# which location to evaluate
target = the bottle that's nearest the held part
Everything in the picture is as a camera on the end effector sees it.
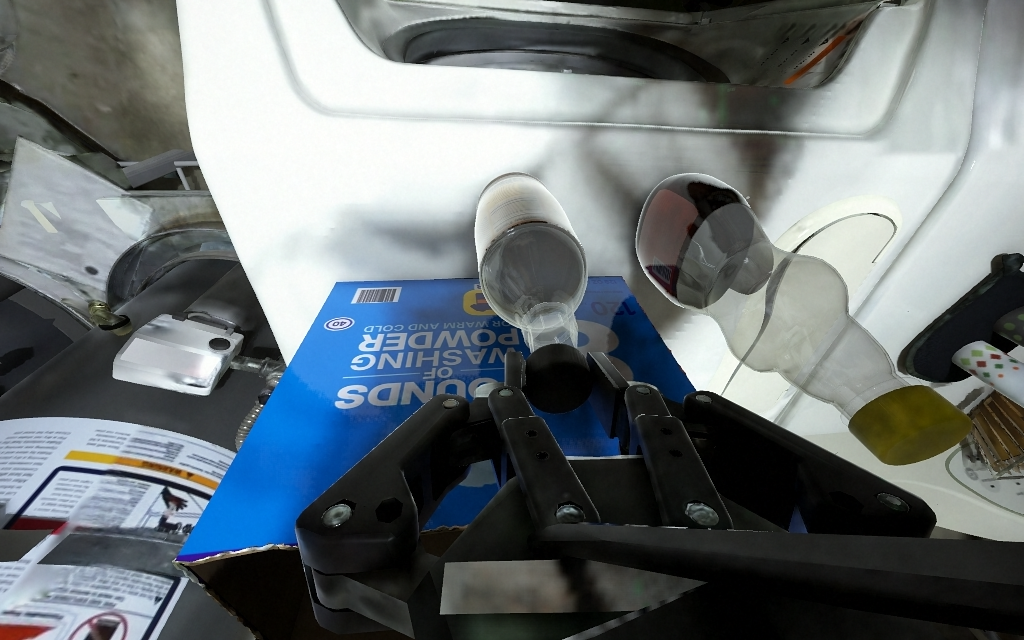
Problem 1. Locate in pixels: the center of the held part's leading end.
x=554, y=370
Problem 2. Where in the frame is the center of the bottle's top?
x=554, y=343
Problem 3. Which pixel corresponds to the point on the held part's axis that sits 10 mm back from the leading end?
x=558, y=385
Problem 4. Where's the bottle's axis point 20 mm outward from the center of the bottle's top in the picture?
x=562, y=373
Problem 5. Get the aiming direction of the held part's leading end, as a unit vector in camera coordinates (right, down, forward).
[-0.06, -0.48, 0.87]
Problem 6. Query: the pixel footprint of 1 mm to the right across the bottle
2.1
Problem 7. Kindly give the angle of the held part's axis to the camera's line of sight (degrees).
38
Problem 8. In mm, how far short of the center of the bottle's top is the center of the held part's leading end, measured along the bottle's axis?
15.5 mm
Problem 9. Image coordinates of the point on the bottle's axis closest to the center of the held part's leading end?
x=560, y=366
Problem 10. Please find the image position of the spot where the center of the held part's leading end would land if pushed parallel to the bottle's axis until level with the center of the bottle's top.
x=548, y=348
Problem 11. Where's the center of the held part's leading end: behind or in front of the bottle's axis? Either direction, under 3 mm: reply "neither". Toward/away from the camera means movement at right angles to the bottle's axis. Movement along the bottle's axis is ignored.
neither
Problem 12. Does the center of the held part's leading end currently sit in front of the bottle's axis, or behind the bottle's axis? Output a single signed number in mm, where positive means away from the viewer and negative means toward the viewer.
1.9
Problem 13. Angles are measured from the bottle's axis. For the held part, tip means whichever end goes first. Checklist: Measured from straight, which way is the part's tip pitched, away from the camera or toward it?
The tip is pitched 8° away from the camera.
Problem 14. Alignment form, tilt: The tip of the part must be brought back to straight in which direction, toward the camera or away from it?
The tip must be brought back 8° toward the camera.
